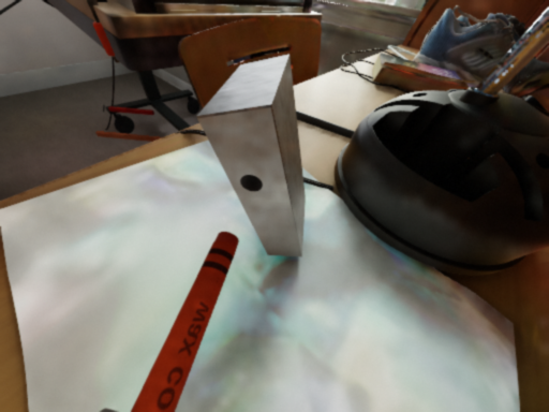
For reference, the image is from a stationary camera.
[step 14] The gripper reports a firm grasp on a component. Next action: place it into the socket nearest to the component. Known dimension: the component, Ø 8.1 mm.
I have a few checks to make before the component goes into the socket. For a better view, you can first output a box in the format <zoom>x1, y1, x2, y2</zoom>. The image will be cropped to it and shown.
<zoom>120, 130, 340, 350</zoom>
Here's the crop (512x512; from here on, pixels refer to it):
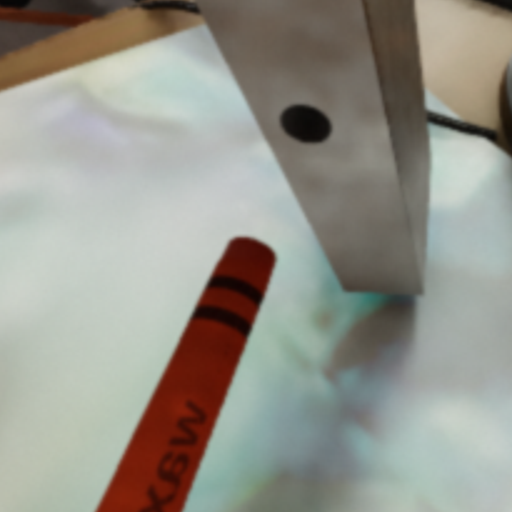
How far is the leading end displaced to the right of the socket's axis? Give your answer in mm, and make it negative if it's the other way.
-1.8
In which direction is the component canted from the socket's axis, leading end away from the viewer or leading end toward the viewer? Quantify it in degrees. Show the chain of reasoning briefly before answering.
If it were straight, the component would be seen about 64° from end-on
It's seen about 62° from end-on
Its back end leans 64 - 62 = 2° toward the viewer, so its leading end points away from the viewer
So: Away, 2 degrees
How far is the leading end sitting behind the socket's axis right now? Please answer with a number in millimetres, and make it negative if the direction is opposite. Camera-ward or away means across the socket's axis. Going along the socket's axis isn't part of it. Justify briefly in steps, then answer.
Leading end at (253, 250), socket at (305, 124)
Gap along the axis ≈ 25.0 mm
Pushed straight in, it lands at (292, 133)
Its miss has a component of 12.5 px away from the viewer
Scale that way ≈ 3.65 px/mm
Offset = 12.5 / 3.65 = 3.4 mm
So: 3.4
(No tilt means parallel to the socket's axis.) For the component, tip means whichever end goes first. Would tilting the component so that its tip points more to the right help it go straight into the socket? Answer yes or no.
no
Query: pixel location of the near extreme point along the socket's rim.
(312, 106)
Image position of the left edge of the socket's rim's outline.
(280, 116)
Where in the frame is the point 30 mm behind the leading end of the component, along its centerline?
(150, 486)
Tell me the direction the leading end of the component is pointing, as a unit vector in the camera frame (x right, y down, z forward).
[0.20, -0.72, 0.67]
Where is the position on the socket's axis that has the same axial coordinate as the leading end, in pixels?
(268, 243)
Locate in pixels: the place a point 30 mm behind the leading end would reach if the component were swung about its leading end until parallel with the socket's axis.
(171, 492)
